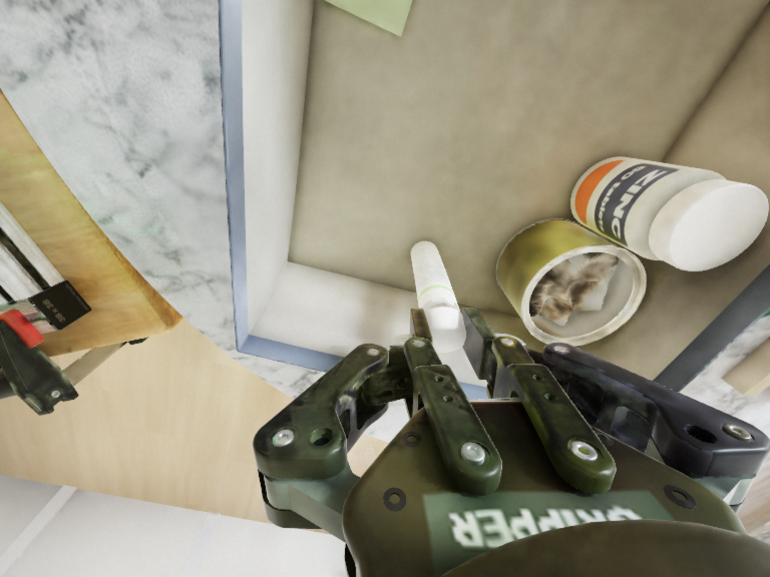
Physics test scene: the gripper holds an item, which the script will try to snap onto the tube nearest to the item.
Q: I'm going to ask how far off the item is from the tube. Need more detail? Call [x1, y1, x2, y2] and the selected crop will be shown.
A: [400, 260, 510, 370]
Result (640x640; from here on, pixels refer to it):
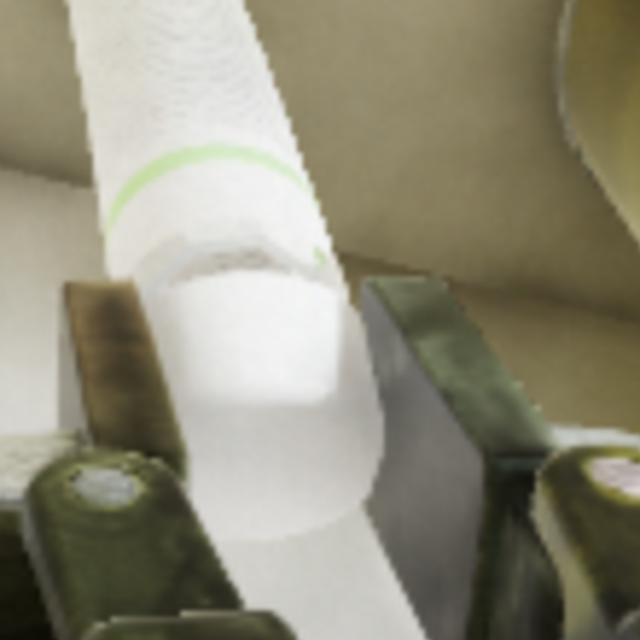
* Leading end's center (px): (239, 354)
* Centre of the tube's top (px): (231, 314)
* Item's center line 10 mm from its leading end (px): (251, 437)
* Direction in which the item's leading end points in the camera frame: [0.01, -0.70, 0.72]
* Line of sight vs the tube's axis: 35 degrees
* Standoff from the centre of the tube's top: 10.6 mm
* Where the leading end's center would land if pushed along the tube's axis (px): (222, 293)
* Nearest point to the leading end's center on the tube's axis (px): (248, 376)
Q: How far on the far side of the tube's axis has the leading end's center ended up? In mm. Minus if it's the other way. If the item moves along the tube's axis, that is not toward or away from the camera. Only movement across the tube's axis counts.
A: -2.8
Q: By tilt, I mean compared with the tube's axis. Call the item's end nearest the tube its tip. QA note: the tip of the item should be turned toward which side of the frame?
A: Left
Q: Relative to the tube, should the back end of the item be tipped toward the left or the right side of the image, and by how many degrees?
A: Toward the right side, 5 degrees
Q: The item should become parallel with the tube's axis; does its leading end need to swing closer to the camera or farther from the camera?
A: Farther
